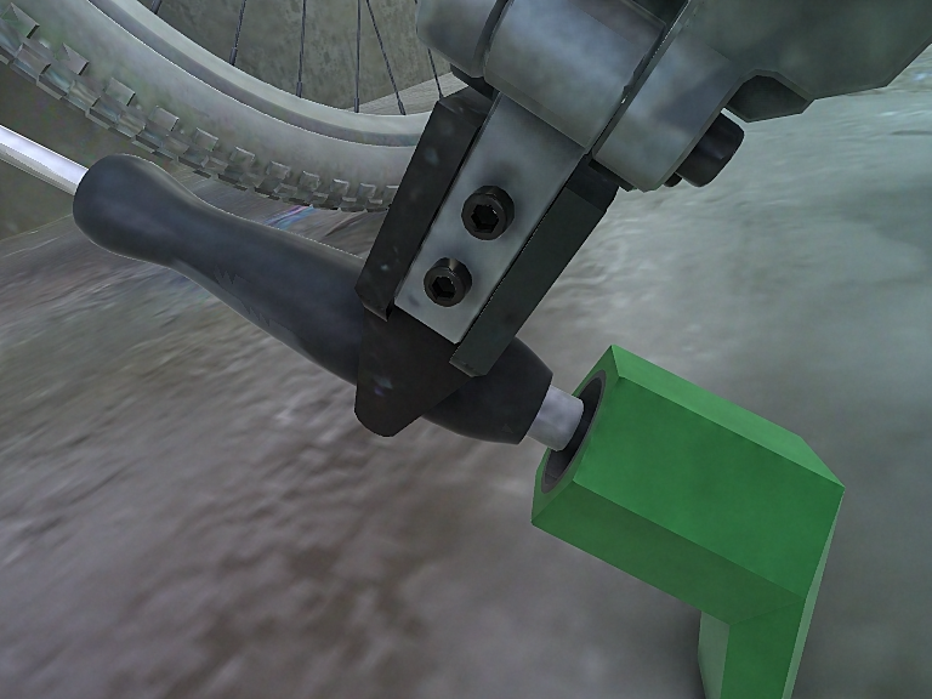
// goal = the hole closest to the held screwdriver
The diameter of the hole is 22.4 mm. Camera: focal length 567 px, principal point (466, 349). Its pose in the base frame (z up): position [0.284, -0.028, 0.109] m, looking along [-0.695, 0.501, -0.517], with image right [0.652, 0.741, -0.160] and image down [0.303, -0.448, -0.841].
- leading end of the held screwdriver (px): (571, 426)
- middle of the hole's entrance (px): (572, 430)
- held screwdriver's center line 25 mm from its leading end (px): (449, 365)
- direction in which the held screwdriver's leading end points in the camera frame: [0.90, 0.44, -0.03]
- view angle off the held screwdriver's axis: 78.7°
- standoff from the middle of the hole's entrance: 1.2 mm
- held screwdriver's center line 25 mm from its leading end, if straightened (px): (449, 365)
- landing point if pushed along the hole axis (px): (577, 429)
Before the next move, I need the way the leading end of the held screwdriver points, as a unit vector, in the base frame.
[0.74, 0.45, -0.50]
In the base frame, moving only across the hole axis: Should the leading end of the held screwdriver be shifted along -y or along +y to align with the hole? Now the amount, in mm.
1.5 mm +y
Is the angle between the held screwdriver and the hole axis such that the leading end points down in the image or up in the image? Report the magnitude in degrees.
0.1° up
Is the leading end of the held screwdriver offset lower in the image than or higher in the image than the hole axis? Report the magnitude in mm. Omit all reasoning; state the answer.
0.6 mm higher
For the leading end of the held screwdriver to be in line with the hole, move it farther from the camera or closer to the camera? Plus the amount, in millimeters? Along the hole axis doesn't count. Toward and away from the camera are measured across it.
3.9 mm farther
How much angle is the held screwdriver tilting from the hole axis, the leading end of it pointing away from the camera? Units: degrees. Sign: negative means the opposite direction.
-0.1
